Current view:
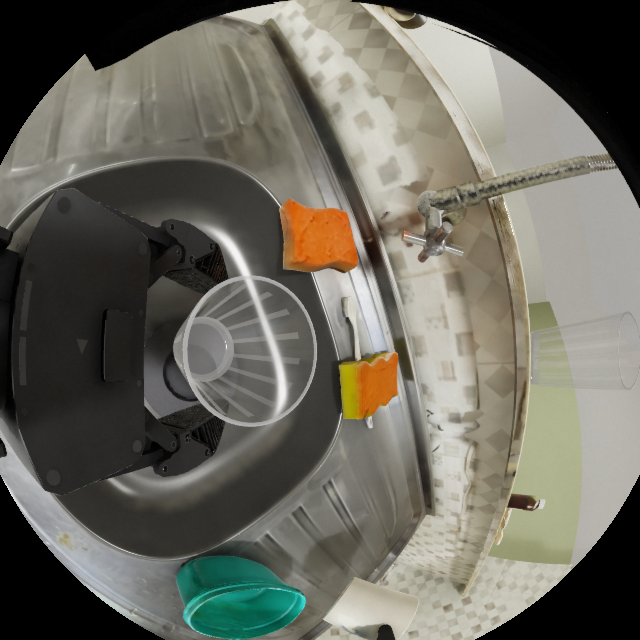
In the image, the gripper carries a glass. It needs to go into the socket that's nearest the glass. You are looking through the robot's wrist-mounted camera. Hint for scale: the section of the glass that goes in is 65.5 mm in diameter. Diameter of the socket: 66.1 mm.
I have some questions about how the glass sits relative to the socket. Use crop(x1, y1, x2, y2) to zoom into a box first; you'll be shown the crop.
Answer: crop(130, 270, 330, 470)
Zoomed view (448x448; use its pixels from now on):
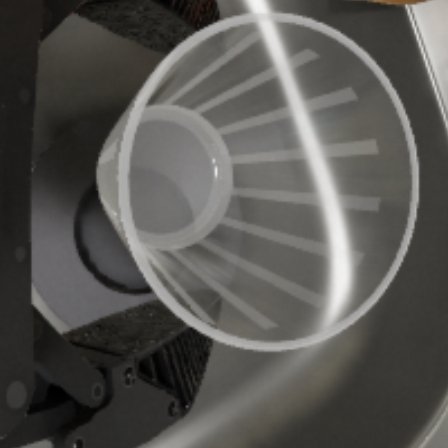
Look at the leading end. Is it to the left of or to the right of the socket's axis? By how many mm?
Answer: Right, 6.0 mm
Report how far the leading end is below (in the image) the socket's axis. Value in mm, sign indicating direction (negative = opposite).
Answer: -28.4
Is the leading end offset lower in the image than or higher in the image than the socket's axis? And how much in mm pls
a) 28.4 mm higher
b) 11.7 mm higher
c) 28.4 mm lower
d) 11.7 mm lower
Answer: a
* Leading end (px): (160, 177)
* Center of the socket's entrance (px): (136, 231)
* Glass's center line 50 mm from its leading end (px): (193, 178)
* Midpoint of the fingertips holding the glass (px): (223, 179)
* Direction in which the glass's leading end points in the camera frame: [-0.68, 0.09, 0.73]
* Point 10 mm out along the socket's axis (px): (139, 233)
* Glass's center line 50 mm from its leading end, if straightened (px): (191, 179)
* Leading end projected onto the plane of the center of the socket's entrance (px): (147, 176)
